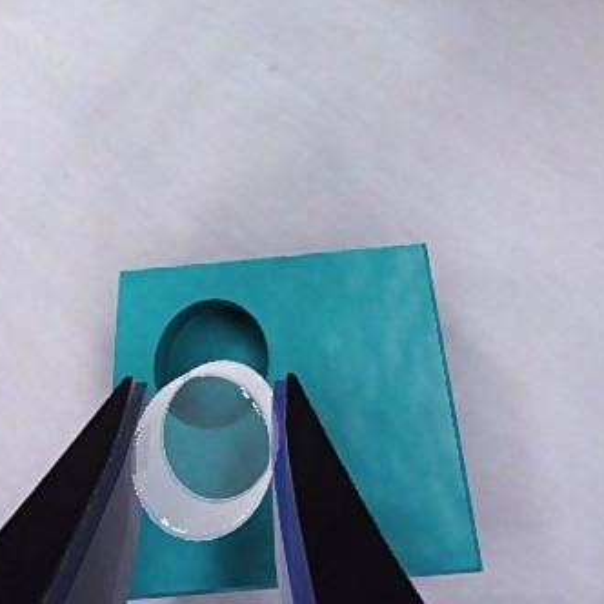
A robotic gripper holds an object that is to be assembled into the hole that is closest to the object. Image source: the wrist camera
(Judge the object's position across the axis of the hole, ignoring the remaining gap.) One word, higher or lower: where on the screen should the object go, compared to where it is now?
higher

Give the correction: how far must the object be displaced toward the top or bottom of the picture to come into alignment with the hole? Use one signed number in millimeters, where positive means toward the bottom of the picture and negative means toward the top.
-11 mm

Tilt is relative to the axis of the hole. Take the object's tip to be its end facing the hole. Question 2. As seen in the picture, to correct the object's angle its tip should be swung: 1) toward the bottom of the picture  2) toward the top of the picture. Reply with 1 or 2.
1
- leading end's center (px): (220, 429)
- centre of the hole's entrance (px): (210, 361)
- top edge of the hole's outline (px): (214, 298)
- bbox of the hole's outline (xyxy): [153, 298, 268, 429]
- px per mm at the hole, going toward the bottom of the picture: 6.0
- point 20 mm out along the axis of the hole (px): (188, 352)

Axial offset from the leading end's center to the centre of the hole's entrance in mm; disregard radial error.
Hard to tell when looking along the axis: probably 5 to 20 mm. A look from the side would help.
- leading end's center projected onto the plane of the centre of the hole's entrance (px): (228, 428)
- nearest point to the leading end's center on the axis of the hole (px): (202, 357)
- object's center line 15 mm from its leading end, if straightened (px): (204, 431)
